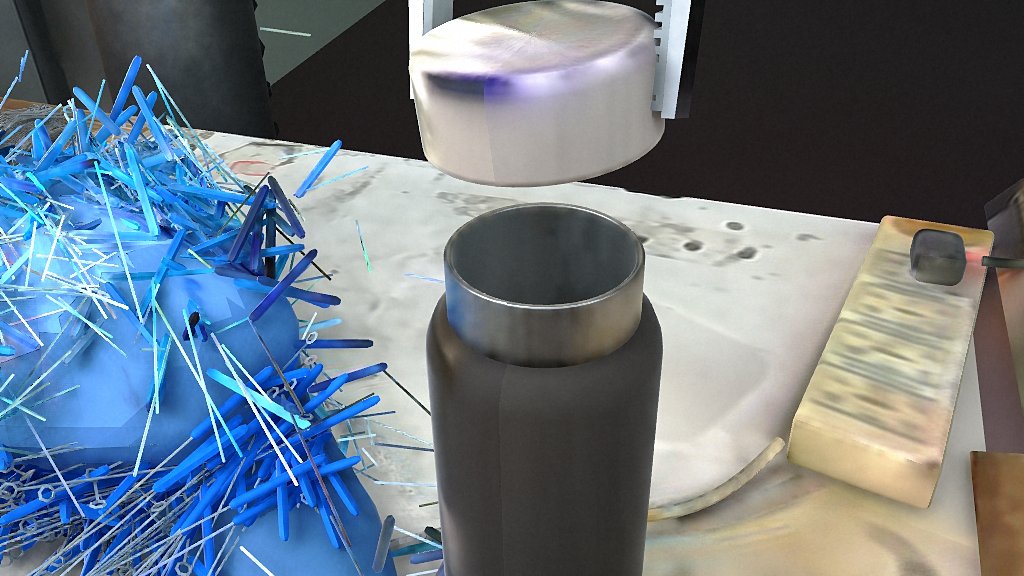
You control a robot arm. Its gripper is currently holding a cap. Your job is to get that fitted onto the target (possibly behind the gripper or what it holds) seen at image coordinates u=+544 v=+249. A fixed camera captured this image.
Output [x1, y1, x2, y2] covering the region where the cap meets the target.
[220, 0, 690, 470]
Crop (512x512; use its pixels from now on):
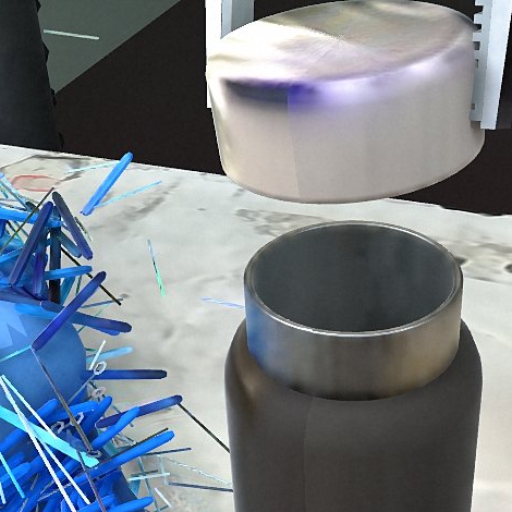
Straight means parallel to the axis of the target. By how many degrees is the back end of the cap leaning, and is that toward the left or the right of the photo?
5.3°, toward the left.
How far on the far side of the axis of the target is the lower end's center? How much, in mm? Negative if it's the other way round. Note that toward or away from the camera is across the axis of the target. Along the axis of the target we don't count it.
10
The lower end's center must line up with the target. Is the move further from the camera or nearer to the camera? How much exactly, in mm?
10 mm nearer
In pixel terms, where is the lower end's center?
(351, 142)
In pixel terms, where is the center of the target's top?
(353, 271)
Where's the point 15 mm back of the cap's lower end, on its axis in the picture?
(346, 87)
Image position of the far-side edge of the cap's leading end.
(351, 92)
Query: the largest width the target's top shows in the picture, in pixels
222
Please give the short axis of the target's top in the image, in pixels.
117
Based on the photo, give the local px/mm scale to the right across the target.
3.7
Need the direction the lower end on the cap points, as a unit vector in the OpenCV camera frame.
[0.11, 0.83, 0.55]
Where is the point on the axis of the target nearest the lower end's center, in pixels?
(353, 158)
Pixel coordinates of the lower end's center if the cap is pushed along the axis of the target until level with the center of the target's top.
(351, 253)
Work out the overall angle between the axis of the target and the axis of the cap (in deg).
5.4
